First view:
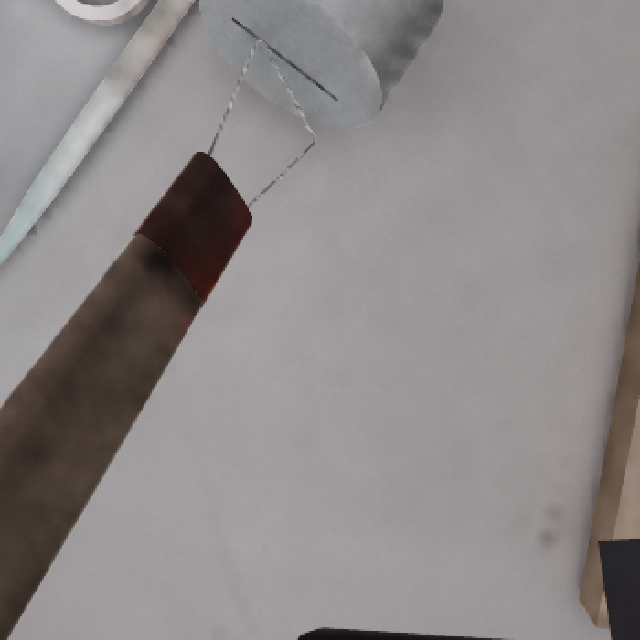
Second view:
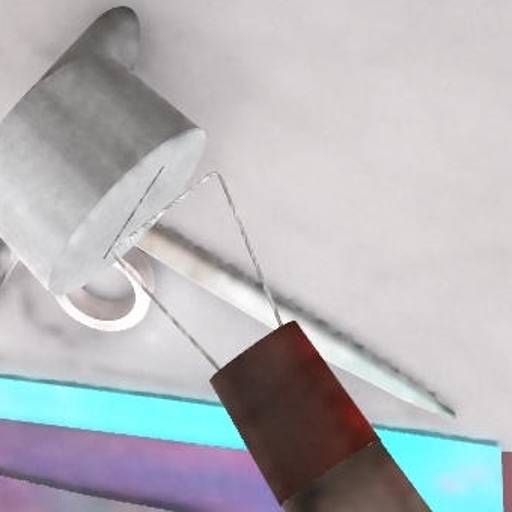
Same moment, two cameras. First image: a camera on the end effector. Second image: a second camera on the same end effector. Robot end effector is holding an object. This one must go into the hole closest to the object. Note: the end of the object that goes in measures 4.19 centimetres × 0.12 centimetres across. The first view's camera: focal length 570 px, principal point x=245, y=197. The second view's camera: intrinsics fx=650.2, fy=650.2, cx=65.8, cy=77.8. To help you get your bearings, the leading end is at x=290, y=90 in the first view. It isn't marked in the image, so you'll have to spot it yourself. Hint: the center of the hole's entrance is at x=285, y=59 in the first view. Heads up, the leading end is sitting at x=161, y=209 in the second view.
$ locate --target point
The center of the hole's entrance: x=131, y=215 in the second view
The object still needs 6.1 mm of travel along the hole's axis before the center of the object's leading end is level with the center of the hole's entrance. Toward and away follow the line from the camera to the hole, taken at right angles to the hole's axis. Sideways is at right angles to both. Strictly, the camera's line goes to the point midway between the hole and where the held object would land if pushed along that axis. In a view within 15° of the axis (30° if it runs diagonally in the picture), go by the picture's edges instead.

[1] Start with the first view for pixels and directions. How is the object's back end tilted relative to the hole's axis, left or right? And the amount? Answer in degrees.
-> 1° right
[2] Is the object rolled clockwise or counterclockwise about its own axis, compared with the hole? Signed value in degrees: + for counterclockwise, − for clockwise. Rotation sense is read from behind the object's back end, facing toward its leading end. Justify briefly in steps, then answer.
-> Across its leading end, its midline runs from x=260, y=36 to x=316, y=139
Matched to the hole, that would run from x=240, y=52 to x=338, y=127
So it's rolled about 30° clockwise
Answer: -30
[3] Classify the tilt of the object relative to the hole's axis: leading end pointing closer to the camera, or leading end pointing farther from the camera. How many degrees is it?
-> 23° farther
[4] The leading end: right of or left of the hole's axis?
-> Right
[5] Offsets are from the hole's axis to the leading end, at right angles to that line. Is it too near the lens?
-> No
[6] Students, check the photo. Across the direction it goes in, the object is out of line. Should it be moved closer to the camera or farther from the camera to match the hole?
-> Closer
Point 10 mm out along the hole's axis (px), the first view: x=268, y=82
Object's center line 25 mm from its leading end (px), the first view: x=258, y=137
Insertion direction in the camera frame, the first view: [0.56, -0.79, 0.24]
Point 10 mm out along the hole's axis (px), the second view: x=155, y=237
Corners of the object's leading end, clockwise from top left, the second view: x=110, y=248, x=214, y=168, x=215, y=169, x=111, y=249
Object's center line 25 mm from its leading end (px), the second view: x=204, y=276
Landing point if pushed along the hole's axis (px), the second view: x=147, y=196
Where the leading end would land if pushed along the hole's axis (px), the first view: x=300, y=76
